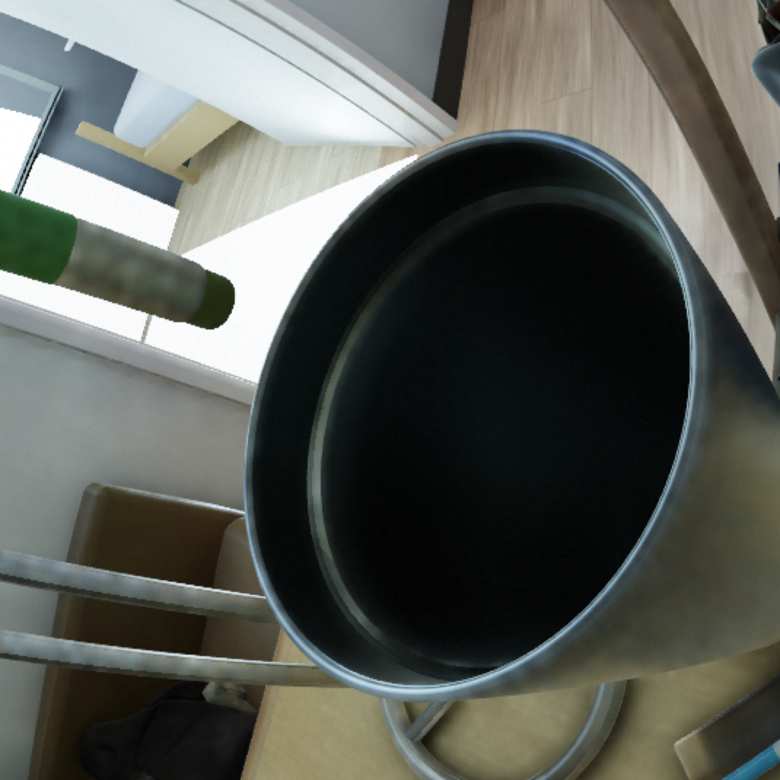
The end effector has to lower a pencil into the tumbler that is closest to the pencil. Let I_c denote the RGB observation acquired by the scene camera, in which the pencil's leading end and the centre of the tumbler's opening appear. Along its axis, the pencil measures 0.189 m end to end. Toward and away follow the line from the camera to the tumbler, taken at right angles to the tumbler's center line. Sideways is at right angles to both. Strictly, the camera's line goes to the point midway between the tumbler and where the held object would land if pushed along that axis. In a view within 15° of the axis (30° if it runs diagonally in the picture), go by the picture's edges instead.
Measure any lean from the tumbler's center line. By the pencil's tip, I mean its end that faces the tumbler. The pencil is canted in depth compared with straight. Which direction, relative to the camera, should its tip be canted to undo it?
Toward the camera

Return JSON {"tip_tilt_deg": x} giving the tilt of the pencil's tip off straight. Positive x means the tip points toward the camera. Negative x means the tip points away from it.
{"tip_tilt_deg": -9.7}

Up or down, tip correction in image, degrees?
Down 1.6°

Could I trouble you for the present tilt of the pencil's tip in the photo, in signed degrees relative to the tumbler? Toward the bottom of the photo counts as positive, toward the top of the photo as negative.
-1.6°

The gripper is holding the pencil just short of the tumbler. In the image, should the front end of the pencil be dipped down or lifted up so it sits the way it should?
down

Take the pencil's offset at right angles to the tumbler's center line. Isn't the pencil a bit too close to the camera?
No
